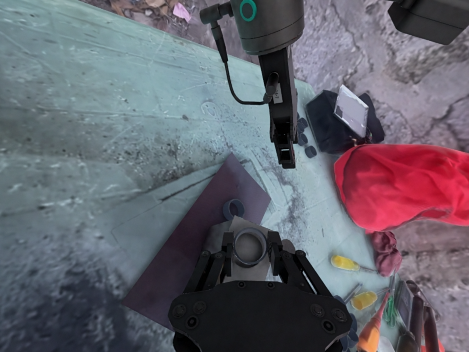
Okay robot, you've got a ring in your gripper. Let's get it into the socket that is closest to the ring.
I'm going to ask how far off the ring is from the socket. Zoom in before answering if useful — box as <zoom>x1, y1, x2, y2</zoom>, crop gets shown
<zoom>220, 200, 320, 300</zoom>
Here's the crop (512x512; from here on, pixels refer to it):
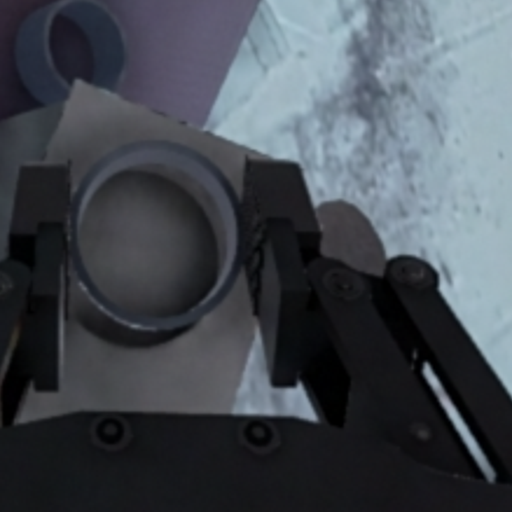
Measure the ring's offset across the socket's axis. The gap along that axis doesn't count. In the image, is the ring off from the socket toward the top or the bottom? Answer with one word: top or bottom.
top
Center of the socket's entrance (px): (136, 252)
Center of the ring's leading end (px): (152, 239)
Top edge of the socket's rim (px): (134, 163)
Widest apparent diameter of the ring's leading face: 176 px
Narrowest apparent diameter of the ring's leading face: 165 px
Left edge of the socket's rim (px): (49, 252)
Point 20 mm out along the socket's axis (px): (140, 242)
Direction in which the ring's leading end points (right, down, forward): [0.03, 0.42, 0.91]
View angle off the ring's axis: 5.9 degrees
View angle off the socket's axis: 5.0 degrees
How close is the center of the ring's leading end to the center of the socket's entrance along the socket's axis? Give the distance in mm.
Hard to tell when looking along the axis: probably 1 to 22 mm. A side view would settle it.
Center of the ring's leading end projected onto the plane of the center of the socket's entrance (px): (150, 244)
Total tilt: 0.2 degrees
